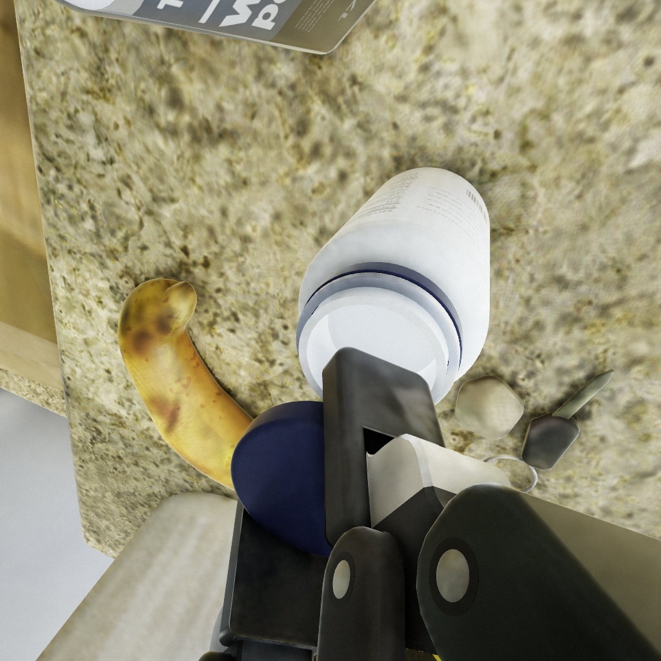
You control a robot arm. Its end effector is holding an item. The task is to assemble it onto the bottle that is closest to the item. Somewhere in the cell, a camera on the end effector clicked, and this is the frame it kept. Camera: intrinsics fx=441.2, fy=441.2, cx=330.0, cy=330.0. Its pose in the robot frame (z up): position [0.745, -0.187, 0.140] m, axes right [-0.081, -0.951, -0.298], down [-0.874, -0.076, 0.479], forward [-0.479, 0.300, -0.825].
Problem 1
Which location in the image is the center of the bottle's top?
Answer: [368, 364]

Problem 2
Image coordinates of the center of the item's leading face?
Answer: [325, 473]

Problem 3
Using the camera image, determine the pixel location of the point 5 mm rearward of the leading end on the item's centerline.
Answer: [319, 491]

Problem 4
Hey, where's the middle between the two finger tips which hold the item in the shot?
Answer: [325, 427]

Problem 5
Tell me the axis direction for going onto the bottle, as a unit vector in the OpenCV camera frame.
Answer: [0.30, -0.48, 0.83]

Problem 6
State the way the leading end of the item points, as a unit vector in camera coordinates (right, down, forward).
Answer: [0.25, -0.47, 0.85]

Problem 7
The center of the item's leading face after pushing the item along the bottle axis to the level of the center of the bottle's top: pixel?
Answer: [346, 423]

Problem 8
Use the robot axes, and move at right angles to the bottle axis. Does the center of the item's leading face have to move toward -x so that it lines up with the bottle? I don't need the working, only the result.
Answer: No

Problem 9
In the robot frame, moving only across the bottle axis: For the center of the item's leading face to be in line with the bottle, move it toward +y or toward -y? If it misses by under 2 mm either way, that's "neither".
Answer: -y

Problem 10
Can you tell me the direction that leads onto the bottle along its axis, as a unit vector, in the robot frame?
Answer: [0.00, 0.00, -1.00]

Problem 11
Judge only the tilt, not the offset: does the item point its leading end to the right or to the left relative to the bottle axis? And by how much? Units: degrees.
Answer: Left, 2 degrees

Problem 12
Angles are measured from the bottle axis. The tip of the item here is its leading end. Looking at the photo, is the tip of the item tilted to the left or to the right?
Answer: To the left.

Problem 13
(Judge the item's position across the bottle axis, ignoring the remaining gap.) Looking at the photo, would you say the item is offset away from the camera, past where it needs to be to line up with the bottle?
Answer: Yes

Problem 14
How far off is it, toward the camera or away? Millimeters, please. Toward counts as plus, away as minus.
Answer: -19 mm

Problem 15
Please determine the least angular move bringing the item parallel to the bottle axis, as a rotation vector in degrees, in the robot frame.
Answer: [-3, -1, 0]

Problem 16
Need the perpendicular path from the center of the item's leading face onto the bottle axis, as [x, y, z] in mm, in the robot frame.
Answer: [17.8, -6.3, 0.0]

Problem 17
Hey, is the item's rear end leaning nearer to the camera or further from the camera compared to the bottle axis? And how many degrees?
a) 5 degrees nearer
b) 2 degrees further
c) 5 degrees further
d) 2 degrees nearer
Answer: d

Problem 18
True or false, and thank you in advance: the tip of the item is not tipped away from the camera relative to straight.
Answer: False

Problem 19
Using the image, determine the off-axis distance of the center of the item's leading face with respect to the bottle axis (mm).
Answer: 19 mm
